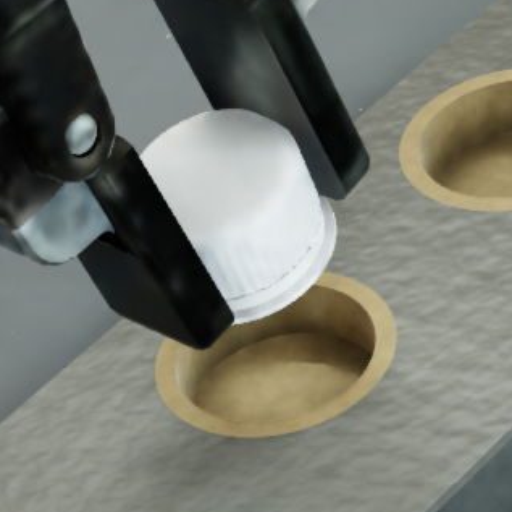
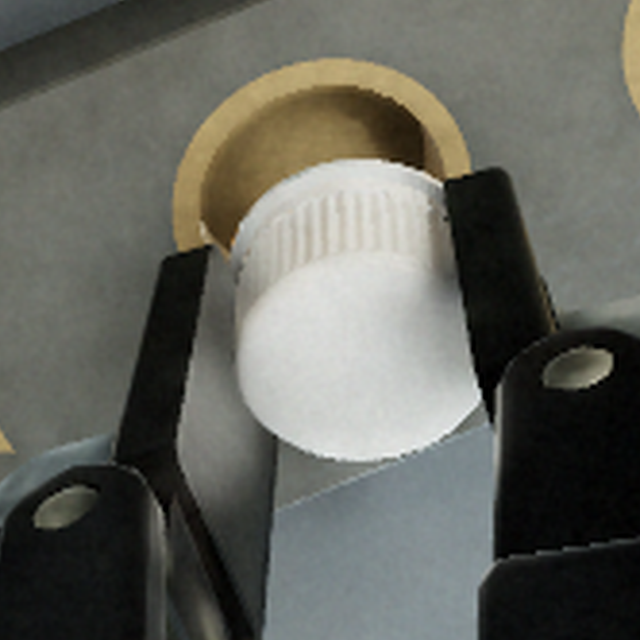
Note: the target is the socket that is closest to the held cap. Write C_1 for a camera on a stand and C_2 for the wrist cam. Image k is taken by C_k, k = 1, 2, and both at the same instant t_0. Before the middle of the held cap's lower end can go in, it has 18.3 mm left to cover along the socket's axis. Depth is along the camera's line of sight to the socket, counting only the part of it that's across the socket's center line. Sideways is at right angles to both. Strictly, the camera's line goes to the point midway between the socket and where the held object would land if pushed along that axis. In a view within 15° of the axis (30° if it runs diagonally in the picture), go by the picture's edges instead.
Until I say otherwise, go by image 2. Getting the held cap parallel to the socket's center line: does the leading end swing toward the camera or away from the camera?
Away
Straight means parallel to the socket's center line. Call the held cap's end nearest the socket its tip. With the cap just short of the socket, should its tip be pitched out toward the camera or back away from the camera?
Back away from the camera
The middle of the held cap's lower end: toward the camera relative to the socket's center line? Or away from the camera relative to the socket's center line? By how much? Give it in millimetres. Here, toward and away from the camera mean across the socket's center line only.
Toward, 1.4 mm
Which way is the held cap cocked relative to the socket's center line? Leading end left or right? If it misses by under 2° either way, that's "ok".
Right
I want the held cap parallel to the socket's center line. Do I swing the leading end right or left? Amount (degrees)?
Left, 11°
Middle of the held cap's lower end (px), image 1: (244, 250)
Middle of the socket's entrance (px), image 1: (274, 351)
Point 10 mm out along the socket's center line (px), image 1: (261, 299)
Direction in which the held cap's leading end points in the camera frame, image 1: [0.32, 0.57, 0.76]
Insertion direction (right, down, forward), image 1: [0.22, 0.71, 0.67]
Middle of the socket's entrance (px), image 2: (324, 204)
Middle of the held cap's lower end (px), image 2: (357, 269)
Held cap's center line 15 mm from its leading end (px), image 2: (364, 359)
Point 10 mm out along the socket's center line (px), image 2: (342, 244)
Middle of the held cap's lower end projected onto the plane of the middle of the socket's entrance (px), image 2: (324, 193)
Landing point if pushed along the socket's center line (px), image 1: (269, 346)
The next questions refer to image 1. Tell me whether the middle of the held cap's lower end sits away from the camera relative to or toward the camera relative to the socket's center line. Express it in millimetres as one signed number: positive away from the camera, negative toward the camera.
1.4
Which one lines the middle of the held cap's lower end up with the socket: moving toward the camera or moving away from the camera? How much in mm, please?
Toward, 1.4 mm
